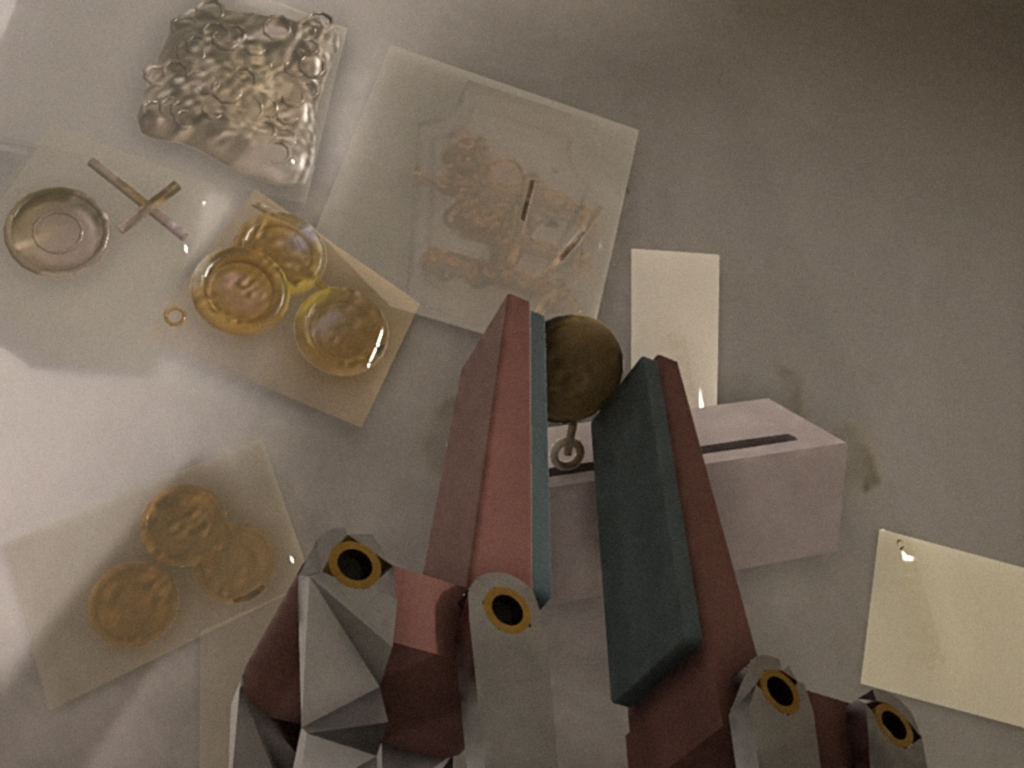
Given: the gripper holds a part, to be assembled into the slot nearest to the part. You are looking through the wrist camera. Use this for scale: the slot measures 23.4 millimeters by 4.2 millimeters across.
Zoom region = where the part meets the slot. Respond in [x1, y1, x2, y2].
[480, 280, 730, 530]
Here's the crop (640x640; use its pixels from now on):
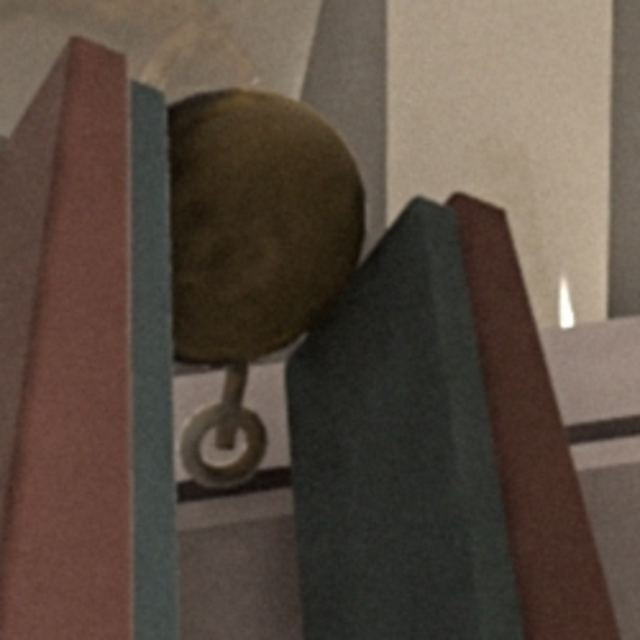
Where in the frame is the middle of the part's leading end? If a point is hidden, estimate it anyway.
(222, 484)
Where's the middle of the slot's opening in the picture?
(230, 484)
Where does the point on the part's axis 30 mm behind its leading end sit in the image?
(227, 110)
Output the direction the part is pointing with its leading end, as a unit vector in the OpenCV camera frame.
[0.01, 0.92, 0.40]
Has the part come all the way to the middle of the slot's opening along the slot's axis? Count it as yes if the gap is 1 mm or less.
Yes
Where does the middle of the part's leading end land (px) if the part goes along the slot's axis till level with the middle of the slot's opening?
(222, 487)
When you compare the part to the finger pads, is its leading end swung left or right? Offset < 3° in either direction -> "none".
Right
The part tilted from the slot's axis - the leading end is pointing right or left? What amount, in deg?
Left, 1°
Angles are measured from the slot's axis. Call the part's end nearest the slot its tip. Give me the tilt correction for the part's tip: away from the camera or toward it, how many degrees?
Toward the camera, 5°
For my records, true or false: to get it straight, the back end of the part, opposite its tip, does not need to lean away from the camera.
False
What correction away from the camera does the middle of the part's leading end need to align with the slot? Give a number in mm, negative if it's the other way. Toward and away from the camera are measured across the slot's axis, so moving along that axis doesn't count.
0.4
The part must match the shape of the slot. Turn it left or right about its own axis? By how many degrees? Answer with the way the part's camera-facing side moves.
Right, 9°
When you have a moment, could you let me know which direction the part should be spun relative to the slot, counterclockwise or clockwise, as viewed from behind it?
Counterclockwise
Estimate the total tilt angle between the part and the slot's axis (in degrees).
5°
